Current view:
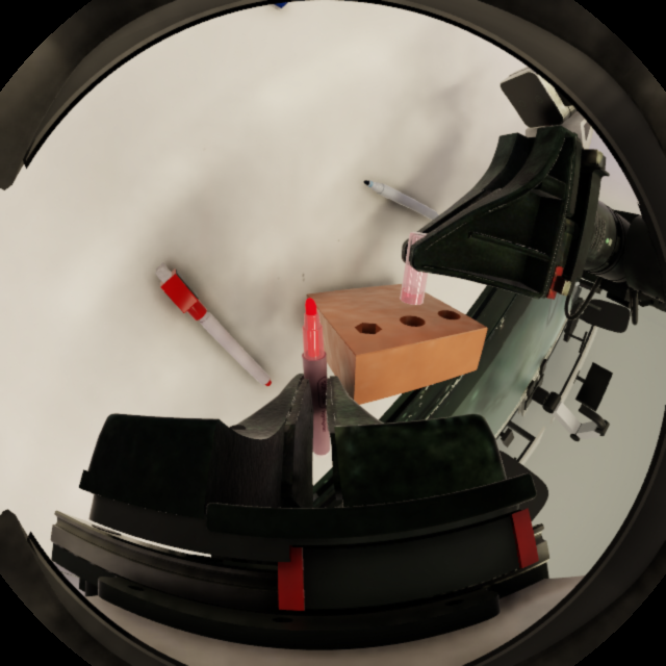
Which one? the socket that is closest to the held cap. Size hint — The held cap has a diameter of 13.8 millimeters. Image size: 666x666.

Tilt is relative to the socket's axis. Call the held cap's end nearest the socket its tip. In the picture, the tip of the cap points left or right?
left

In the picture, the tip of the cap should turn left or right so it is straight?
right

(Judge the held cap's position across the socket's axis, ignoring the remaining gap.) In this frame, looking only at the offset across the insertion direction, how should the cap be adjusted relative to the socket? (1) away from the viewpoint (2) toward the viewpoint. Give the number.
2

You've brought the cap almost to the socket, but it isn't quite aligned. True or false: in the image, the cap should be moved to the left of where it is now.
False

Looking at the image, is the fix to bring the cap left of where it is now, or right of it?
The fix is to bring it right.
